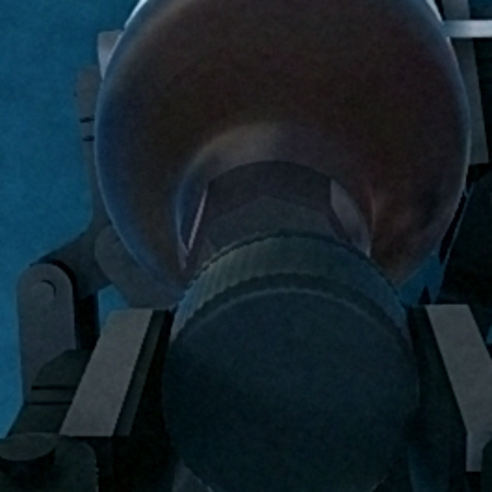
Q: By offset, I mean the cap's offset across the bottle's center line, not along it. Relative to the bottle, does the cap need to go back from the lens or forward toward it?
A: Forward toward the lens, 3.0 mm.

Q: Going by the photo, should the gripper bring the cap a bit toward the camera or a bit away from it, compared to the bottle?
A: A bit toward the camera, 3.0 mm.

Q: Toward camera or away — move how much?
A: 3.0 mm toward the camera.

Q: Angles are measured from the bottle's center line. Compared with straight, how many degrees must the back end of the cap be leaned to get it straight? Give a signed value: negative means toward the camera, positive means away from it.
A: +8°

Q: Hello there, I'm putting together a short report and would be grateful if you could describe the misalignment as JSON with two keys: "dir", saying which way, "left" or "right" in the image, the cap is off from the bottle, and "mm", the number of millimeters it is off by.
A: {"dir": "right", "mm": 2.8}
